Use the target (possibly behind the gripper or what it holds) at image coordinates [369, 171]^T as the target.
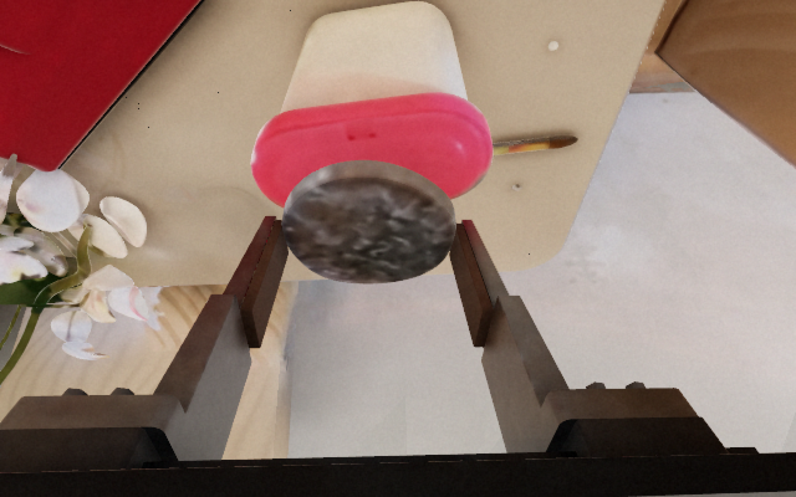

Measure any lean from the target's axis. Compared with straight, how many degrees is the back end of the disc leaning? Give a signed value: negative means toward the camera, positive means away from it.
+5°

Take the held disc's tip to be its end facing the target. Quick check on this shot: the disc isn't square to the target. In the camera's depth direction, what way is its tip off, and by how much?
Toward the camera, 5°
